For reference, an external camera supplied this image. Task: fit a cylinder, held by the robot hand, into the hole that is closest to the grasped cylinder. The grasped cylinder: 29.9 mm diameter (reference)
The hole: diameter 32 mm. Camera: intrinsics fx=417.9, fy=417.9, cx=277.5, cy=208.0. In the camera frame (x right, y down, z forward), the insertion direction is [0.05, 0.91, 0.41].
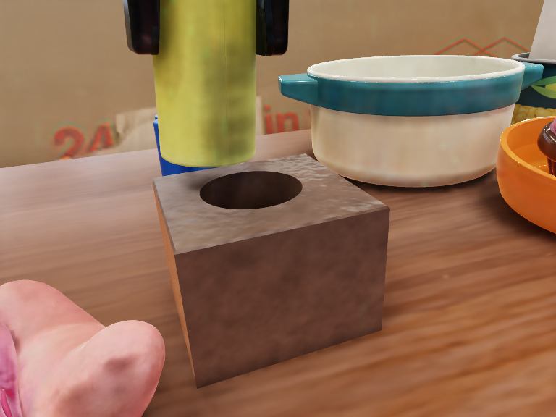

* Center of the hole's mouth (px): [251, 188]
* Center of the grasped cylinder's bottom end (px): [208, 154]
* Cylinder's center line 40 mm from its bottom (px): [203, 17]
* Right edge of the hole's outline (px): [301, 183]
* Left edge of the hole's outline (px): [199, 192]
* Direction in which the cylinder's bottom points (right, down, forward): [-0.03, 0.92, 0.39]

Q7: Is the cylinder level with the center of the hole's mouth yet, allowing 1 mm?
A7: No
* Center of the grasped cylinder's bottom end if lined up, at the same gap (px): [248, 159]
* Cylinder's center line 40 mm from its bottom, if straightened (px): [192, 17]

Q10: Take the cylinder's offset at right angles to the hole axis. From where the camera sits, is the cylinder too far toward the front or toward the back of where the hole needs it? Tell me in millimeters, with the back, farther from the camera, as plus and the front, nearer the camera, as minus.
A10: +9.7 mm

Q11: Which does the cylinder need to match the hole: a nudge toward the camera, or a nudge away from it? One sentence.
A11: It needs a nudge toward the camera.

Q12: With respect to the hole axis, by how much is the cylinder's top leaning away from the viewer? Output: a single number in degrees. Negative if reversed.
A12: 0.6

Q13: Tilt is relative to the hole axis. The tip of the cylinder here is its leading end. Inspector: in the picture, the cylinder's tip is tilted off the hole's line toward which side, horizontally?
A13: Left
